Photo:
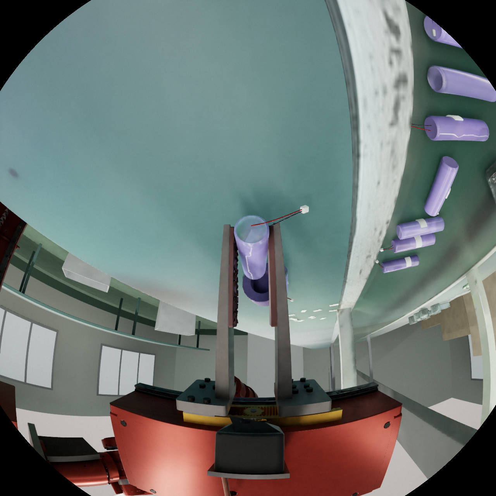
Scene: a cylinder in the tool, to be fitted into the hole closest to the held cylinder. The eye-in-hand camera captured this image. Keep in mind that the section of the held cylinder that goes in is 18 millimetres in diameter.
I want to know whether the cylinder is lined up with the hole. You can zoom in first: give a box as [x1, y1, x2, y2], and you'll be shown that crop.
[180, 220, 300, 340]
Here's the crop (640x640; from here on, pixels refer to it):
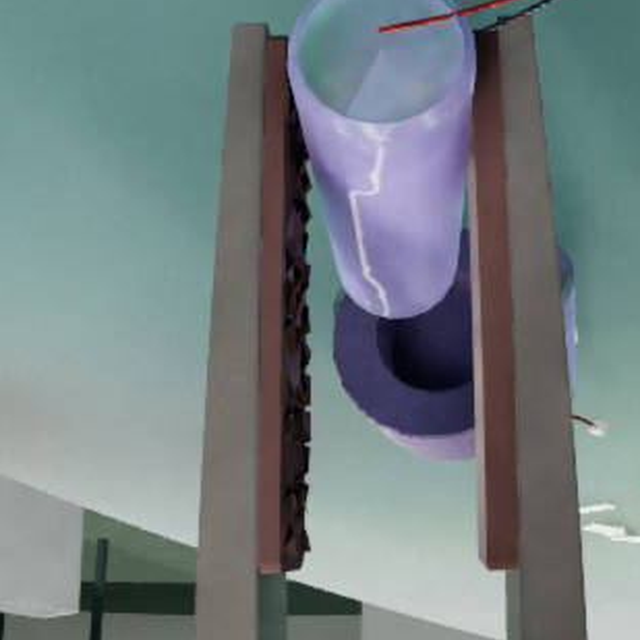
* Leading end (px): [397, 262]
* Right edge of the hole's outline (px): [505, 320]

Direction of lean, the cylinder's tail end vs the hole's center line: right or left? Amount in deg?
Right, 14°

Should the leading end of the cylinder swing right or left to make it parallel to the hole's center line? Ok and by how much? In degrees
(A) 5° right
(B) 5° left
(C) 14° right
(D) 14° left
C

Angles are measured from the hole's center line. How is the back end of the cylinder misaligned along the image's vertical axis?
Tilted down
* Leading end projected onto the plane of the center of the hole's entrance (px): [438, 326]

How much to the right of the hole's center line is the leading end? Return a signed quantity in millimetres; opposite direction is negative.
-0.1
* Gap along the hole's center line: 27.7 mm
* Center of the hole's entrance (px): [439, 328]
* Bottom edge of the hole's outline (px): [441, 391]

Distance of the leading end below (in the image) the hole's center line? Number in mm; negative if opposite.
-0.4
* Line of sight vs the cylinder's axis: 18°
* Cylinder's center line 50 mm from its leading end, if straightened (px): [282, 83]
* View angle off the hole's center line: 25°
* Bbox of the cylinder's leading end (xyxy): [338, 206, 456, 319]
